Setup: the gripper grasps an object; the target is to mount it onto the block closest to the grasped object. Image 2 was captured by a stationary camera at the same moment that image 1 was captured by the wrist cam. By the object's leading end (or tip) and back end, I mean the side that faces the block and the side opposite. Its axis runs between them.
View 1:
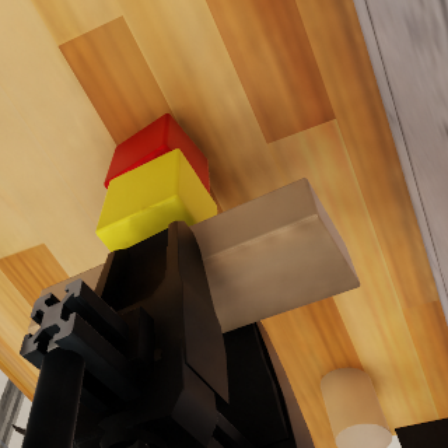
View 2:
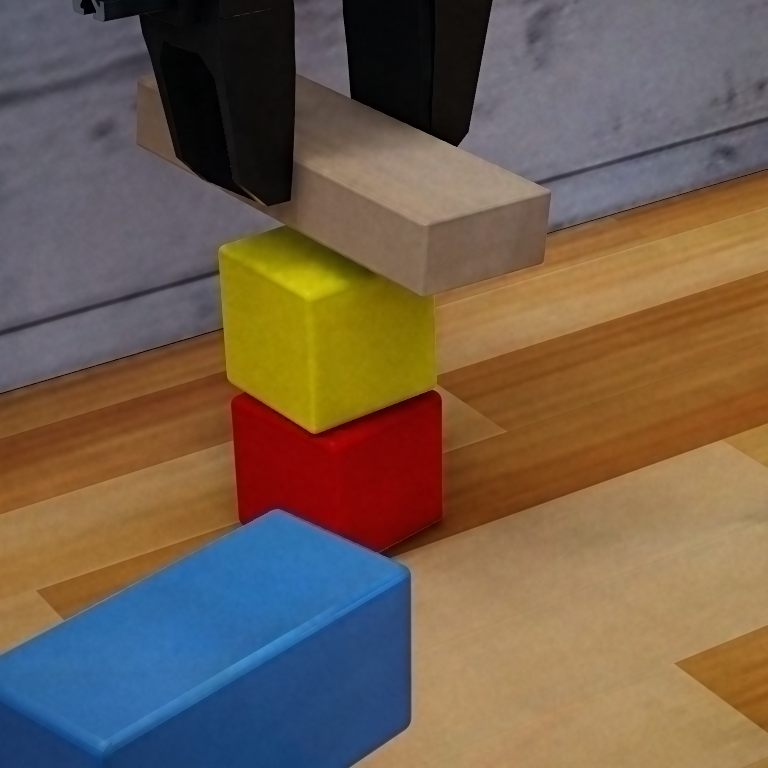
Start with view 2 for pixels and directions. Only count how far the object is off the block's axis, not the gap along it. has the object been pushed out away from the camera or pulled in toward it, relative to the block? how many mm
pushed out away from the camera, 8.6 mm

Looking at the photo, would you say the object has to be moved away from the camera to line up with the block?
No

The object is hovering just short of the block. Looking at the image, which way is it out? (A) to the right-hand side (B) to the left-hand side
A

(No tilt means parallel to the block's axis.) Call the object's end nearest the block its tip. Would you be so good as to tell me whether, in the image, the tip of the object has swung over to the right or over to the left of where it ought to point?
It has swung 4° over to the left.

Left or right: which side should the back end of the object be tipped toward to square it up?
Left

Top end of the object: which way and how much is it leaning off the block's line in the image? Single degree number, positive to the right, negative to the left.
4°
